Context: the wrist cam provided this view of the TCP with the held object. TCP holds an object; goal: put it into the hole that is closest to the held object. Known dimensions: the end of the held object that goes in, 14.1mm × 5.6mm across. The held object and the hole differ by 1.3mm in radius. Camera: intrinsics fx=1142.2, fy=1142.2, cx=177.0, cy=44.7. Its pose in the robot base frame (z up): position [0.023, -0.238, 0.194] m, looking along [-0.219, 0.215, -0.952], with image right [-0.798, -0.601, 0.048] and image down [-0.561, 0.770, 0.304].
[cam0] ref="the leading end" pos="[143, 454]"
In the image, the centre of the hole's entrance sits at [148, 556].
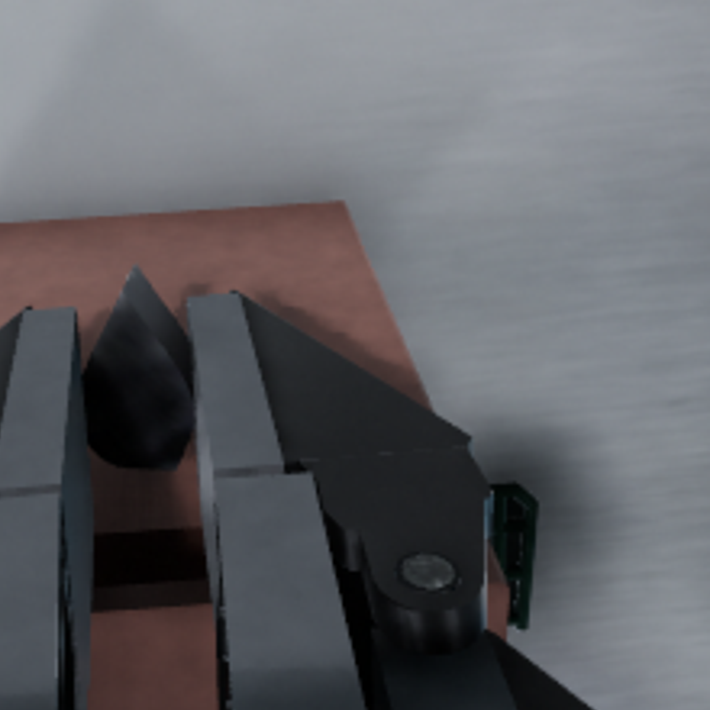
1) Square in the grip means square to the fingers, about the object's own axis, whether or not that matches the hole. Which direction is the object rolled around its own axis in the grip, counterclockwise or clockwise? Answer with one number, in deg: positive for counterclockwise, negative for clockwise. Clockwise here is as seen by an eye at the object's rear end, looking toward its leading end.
-16.9

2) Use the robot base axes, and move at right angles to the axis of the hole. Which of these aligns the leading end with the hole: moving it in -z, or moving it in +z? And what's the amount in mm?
+z, 9.3 mm

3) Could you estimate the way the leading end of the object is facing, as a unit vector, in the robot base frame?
[-0.62, 0.78, -0.09]

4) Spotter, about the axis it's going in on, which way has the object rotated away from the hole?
Clockwise

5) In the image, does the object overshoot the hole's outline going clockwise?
Yes.

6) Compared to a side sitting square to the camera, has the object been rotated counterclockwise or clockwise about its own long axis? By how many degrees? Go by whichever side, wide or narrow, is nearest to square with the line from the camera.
Clockwise, 16.7 degrees

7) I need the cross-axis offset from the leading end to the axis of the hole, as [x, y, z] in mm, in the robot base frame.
[0.0, 0.0, 9.3]

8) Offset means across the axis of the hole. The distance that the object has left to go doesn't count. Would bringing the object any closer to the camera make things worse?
No

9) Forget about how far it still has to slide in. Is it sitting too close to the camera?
No

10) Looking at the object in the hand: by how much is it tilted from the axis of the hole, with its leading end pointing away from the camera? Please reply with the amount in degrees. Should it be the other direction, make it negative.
5.2

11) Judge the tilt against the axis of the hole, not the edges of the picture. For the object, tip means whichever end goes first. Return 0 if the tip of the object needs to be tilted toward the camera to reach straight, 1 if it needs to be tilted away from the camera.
0

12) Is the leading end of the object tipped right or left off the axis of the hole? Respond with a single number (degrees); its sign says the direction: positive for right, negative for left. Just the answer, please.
-1.0

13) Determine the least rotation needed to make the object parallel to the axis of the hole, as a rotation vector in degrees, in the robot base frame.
[4, 3, 1]

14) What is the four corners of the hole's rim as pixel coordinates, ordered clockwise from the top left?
[75, 535], [219, 525], [225, 577], [72, 589]

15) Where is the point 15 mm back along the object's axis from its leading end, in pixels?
[138, 351]

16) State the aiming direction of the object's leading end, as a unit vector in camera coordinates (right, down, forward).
[0.02, 0.92, 0.39]

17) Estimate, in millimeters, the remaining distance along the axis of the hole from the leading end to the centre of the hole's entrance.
6.6 mm

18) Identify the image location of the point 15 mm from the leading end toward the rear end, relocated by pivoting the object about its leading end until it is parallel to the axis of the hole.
[135, 344]

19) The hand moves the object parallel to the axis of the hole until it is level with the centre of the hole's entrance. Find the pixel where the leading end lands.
[146, 500]
